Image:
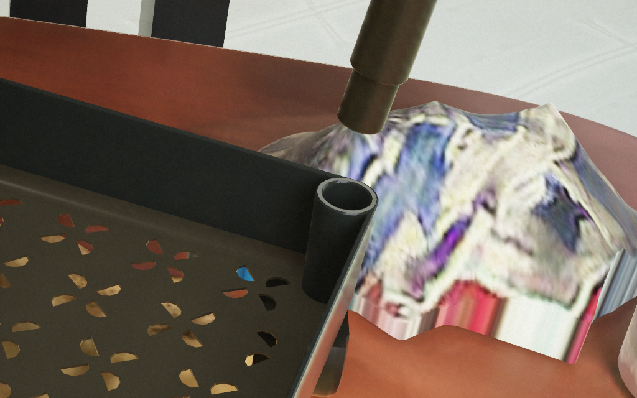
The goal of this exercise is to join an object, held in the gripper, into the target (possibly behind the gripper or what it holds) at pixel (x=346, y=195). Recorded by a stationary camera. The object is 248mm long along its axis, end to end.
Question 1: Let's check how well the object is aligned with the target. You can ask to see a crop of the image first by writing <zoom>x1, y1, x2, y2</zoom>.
<zoom>190, 0, 520, 330</zoom>
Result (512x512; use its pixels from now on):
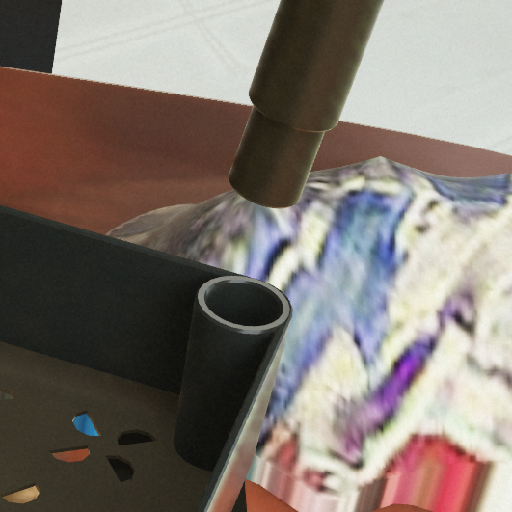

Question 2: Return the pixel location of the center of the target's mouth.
[243, 302]

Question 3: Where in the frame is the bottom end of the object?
[263, 189]

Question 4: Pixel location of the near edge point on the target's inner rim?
[239, 324]

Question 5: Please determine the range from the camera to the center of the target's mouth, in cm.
40.6 cm

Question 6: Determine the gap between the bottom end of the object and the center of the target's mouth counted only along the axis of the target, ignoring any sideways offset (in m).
0.0211 m

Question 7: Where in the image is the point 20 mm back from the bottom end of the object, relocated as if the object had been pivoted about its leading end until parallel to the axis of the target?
[283, 93]

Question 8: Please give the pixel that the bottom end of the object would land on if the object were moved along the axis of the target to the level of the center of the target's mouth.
[243, 285]

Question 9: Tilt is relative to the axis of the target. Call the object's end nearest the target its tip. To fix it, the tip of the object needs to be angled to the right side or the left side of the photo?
It needs to be angled to the right side.

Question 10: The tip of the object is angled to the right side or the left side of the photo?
It is angled to the left side.

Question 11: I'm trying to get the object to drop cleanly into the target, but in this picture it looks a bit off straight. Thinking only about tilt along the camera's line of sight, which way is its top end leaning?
Away from the camera

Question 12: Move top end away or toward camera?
toward

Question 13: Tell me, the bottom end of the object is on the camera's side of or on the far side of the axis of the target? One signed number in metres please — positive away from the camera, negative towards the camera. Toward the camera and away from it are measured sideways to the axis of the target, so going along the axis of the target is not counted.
0.0056

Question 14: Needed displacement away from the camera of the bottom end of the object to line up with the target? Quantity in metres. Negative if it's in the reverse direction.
-0.0056

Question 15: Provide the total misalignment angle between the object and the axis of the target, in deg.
8°
